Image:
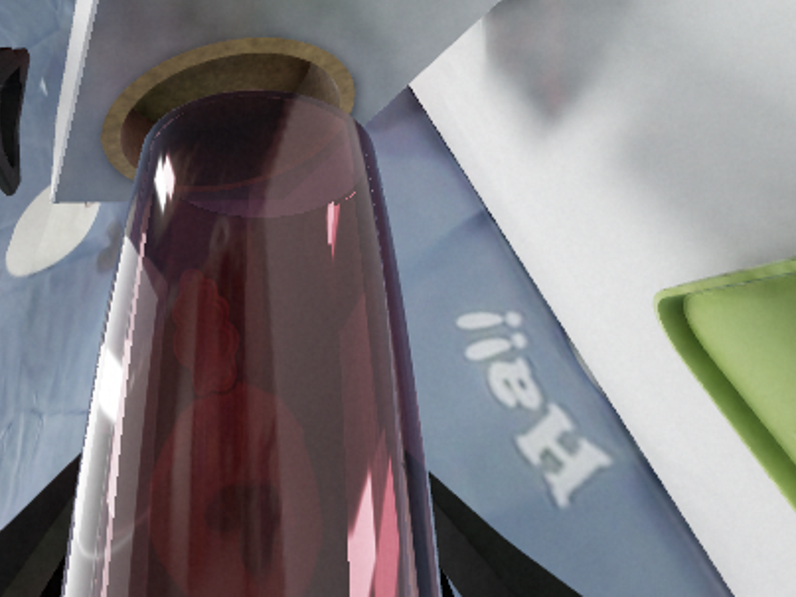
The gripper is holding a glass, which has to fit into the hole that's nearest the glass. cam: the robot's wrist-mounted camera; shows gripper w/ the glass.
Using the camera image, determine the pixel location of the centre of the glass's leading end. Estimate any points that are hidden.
(258, 169)

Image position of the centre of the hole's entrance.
(236, 133)

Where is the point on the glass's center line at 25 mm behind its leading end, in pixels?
(257, 242)

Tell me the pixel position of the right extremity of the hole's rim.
(339, 105)

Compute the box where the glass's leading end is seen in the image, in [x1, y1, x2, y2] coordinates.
[142, 89, 374, 219]

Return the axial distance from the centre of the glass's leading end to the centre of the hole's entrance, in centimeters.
1.6 cm

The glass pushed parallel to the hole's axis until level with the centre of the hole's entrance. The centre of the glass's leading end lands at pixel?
(248, 131)

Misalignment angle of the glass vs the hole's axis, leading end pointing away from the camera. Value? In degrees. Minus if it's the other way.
+7

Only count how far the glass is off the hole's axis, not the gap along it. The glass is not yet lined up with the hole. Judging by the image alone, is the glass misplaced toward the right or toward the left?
Toward the right

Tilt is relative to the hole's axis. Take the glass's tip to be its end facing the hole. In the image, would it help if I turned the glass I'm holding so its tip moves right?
No

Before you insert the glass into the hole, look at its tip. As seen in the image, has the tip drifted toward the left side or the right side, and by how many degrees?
The right side, 14 degrees
